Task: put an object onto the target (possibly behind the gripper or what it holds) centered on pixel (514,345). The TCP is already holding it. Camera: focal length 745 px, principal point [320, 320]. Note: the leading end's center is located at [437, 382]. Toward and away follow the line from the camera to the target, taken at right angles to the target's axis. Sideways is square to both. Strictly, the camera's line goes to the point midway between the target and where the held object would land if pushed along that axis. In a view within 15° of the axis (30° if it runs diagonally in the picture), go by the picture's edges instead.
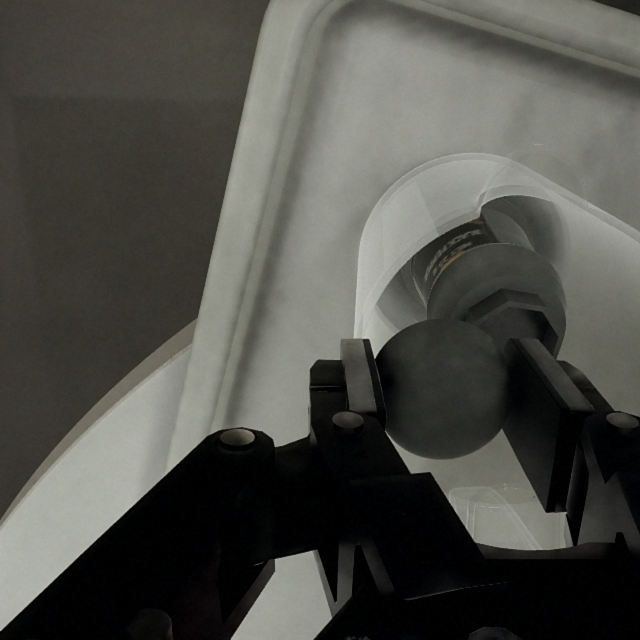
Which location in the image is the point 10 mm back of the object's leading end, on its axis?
[445, 404]
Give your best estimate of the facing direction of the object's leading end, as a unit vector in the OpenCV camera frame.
[-0.03, -0.39, 0.92]
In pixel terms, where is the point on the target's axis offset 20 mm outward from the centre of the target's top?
[535, 384]
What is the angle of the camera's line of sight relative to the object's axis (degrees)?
30
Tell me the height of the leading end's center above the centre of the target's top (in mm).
22.5
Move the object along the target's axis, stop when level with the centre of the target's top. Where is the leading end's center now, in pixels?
[424, 338]
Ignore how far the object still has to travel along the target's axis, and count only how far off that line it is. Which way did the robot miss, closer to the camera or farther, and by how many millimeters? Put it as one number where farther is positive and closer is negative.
-11.5 mm
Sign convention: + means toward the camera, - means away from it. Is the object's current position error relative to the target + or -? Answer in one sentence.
The error is +.
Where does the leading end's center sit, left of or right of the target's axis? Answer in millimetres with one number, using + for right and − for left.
-19.9
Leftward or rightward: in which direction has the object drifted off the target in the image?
Leftward
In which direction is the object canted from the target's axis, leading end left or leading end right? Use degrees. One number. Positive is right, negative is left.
-2
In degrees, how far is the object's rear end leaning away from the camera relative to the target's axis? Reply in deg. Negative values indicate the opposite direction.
-1
